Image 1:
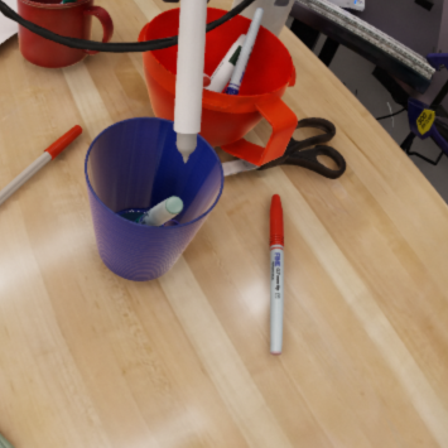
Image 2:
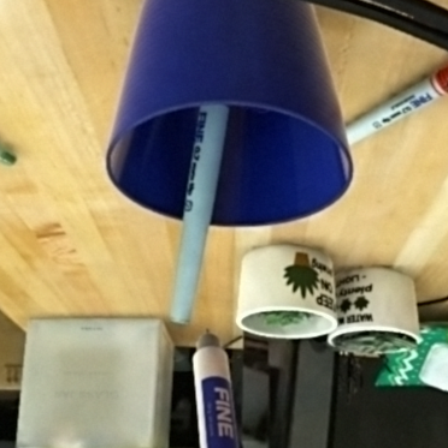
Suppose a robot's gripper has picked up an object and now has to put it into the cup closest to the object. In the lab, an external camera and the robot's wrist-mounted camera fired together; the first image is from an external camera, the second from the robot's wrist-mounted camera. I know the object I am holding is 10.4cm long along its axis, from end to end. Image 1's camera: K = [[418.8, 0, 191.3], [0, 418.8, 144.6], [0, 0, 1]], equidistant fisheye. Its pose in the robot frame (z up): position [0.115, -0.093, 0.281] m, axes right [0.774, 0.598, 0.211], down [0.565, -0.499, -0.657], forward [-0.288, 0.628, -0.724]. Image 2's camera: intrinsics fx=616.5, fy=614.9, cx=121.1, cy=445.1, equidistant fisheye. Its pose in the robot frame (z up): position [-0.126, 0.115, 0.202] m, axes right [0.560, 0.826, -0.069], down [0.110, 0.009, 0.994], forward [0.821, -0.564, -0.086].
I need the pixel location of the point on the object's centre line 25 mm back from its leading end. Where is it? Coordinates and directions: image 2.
(212, 379)
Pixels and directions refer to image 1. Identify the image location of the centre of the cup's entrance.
(155, 167)
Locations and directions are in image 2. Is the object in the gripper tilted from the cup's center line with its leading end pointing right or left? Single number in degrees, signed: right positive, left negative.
-6
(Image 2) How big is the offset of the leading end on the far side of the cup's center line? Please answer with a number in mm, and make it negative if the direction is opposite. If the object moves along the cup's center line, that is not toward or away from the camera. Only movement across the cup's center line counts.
+32.4
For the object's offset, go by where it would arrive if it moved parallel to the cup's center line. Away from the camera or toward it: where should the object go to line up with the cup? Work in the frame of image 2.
Toward it
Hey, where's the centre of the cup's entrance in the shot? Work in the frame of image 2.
(229, 174)
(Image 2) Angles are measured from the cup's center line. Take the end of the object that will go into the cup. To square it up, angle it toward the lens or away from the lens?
Toward the lens
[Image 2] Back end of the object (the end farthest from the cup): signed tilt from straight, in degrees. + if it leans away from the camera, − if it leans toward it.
-32°
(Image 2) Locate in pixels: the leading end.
(207, 328)
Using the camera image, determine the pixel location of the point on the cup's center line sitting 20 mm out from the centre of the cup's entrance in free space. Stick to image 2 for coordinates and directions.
(228, 228)
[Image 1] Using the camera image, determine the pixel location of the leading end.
(185, 162)
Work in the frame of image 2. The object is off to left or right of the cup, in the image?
Left
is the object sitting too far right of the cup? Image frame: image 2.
no
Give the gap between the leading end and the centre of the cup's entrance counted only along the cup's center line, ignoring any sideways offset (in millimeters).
44.7
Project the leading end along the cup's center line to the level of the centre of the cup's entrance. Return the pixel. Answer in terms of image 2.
(210, 217)
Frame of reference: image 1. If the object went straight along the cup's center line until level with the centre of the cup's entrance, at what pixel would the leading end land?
(168, 215)
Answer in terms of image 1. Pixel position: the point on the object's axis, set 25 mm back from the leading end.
(187, 107)
